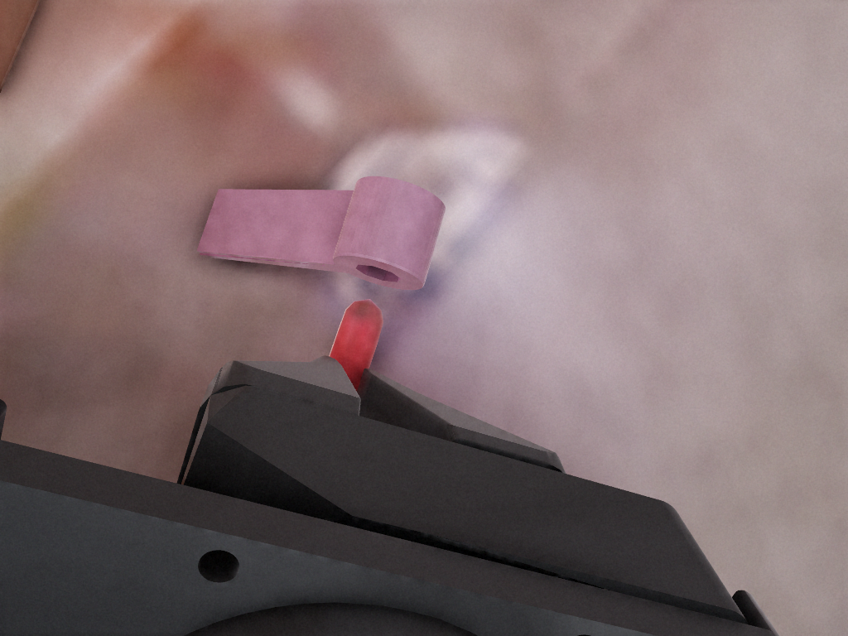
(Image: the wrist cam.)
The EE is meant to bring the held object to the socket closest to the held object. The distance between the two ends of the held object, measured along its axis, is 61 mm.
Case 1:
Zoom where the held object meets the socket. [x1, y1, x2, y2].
[290, 220, 470, 400]
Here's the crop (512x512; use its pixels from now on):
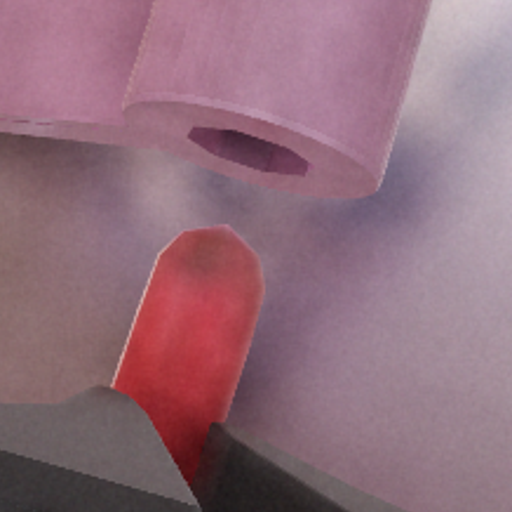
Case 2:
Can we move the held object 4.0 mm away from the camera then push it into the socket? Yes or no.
No. That move goes the wrong way. Swing the held object's tail end 15° towards the camera, pivoting on its leading end. Shift the held object 4.0 mm towards the camera. Then push it straight in.
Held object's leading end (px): [225, 223]
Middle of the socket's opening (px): [250, 151]
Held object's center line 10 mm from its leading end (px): [189, 339]
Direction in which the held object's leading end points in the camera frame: [0.30, -0.95, -0.05]
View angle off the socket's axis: 76°
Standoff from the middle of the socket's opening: 5.4 mm
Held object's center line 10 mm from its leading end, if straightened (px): [191, 339]
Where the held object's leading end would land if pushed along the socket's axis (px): [244, 162]
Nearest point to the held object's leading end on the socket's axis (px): [231, 214]
